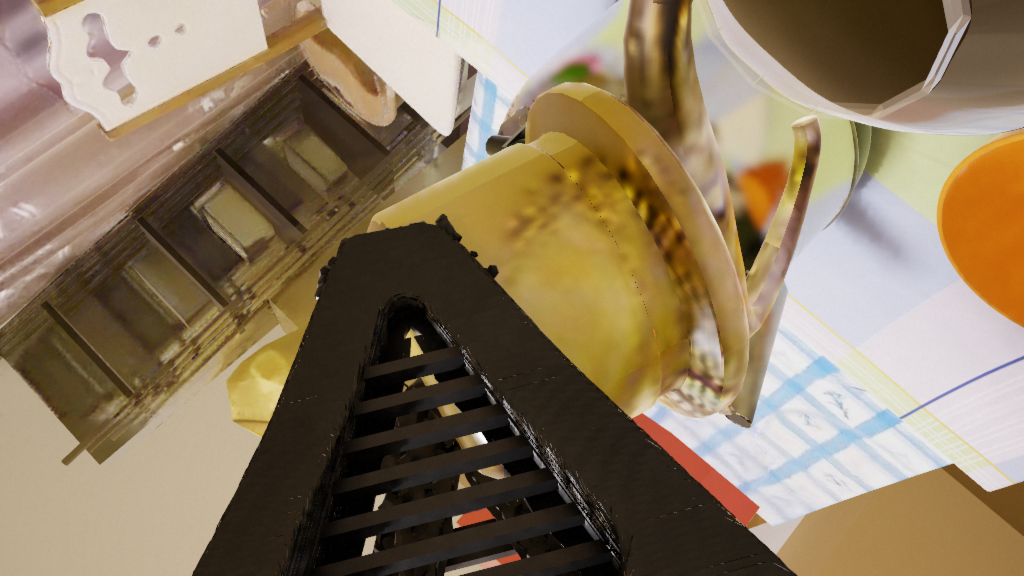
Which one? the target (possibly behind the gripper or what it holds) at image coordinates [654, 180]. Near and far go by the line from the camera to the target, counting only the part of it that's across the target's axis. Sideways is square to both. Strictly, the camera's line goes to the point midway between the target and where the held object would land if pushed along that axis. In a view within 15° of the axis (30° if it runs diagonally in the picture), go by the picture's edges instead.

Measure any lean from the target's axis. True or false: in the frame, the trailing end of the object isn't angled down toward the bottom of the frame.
True
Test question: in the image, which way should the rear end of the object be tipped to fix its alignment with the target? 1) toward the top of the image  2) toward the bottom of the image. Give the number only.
2
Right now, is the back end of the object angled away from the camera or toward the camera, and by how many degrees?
Away from the camera, 6 degrees
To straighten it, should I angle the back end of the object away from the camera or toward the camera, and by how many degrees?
Toward the camera, 6 degrees
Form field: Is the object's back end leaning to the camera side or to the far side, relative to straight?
The back end leans 6° to the far side.
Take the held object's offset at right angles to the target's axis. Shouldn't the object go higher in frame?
Yes
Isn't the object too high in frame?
No
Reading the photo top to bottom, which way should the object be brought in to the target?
Toward the top
